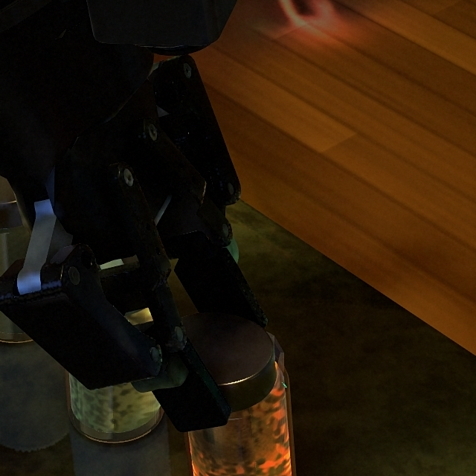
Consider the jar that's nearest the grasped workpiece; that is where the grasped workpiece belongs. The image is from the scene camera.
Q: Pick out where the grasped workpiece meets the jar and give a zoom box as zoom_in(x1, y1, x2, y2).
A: zoom_in(70, 226, 320, 476)
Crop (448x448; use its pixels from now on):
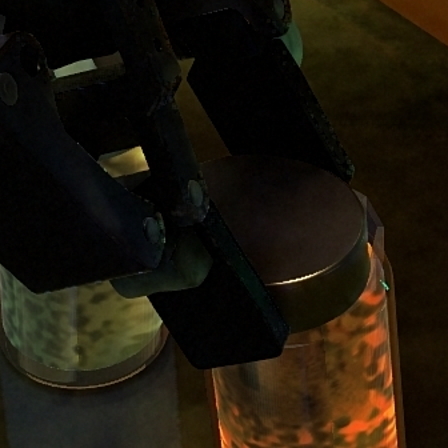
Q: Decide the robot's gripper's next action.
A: Tilt the grasped workpiece's tail end 3° toward the viewer, pivoting on its bottom. Shift the grasped workpiece 6.4 mm to the right and 13.7 mm away from the viewer. Then slide it straight on.
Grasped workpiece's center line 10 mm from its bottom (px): [259, 228]
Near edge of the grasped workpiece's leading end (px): [260, 339]
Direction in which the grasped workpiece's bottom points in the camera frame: [-0.01, 0.82, 0.57]
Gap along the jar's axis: 3.2 mm
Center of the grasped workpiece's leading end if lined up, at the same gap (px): [289, 221]
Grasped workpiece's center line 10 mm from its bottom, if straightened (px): [258, 229]
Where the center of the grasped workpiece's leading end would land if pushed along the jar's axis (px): [259, 277]
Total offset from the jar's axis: 15.1 mm
